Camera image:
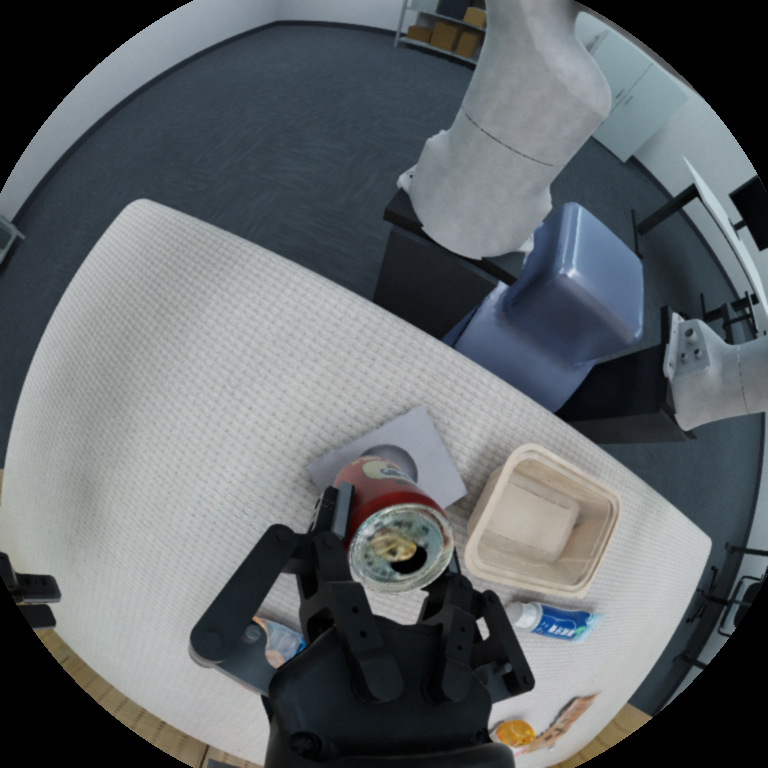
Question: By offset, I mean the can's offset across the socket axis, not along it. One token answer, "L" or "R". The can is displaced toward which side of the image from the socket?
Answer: L
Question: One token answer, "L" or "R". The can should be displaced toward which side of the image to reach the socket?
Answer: R
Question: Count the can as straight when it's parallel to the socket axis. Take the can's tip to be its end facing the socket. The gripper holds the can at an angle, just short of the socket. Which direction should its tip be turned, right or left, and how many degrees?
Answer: Right, 4 degrees
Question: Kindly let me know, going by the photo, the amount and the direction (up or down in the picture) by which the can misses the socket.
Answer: Down, 3 mm
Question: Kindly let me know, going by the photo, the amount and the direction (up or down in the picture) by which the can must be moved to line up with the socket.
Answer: Up, 3 mm
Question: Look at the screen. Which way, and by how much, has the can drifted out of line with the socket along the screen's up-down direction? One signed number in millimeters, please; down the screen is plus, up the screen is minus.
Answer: +3 mm
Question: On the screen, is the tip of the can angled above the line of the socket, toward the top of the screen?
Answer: Yes
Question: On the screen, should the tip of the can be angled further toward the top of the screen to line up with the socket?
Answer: No
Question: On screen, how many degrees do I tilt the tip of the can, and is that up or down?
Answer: 8°, down
